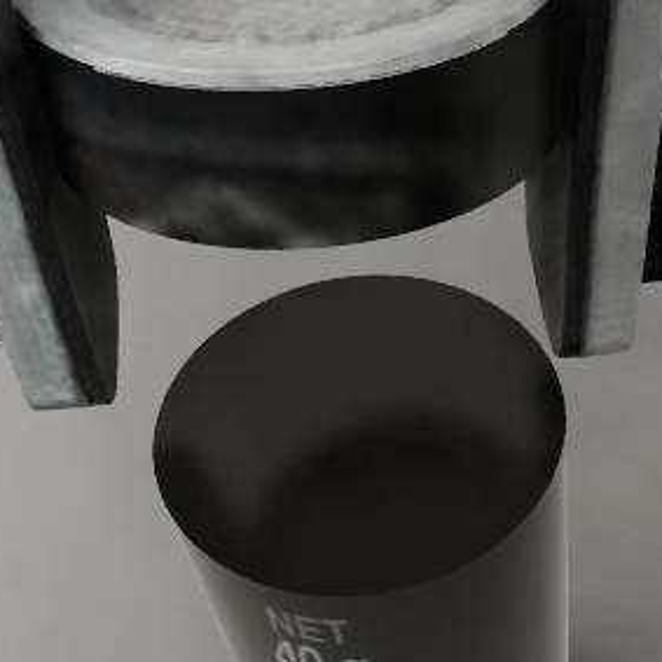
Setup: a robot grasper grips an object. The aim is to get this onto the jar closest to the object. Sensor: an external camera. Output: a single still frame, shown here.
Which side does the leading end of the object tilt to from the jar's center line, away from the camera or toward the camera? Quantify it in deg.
10° toward

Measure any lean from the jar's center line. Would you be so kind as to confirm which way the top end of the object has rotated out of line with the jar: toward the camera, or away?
Away

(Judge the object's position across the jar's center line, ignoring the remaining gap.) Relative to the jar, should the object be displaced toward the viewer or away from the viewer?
Toward the viewer

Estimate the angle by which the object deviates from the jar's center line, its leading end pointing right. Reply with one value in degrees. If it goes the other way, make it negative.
-4

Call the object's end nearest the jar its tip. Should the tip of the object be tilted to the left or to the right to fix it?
The tip should be tilted to the right.
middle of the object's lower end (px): (312, 108)
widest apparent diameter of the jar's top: 415 px
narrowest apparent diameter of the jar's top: 316 px
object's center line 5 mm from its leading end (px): (304, 48)
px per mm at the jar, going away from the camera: 7.9
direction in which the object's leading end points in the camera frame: [0.01, 0.72, 0.70]
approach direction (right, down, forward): [0.03, 0.58, 0.81]
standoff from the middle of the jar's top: 33.0 mm
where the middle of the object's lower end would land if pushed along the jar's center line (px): (365, 380)
